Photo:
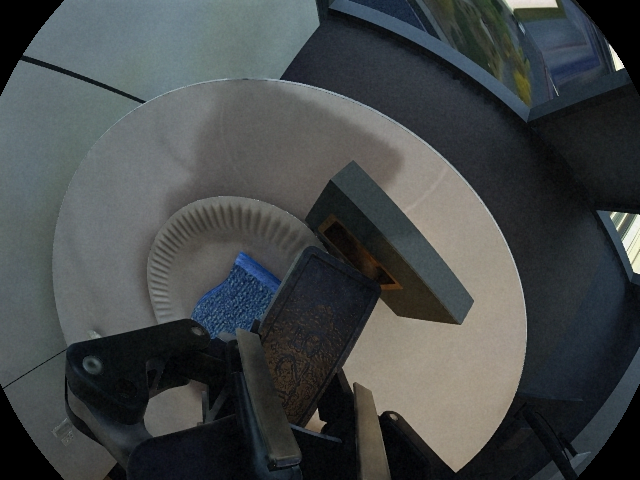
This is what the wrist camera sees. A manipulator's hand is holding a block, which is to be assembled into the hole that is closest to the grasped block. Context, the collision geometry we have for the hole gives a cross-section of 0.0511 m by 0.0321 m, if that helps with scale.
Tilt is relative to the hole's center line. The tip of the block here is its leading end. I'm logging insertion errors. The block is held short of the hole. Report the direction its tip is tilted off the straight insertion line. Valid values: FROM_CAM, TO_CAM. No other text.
TO_CAM
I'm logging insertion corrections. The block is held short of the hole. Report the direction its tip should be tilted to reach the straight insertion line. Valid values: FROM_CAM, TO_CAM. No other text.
FROM_CAM
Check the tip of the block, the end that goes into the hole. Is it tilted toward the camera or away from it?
Toward the camera
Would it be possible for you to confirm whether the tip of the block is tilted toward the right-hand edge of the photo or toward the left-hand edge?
It is tilted toward the left-hand edge.
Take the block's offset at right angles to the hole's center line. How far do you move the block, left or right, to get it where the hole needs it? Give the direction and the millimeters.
3.3 mm right
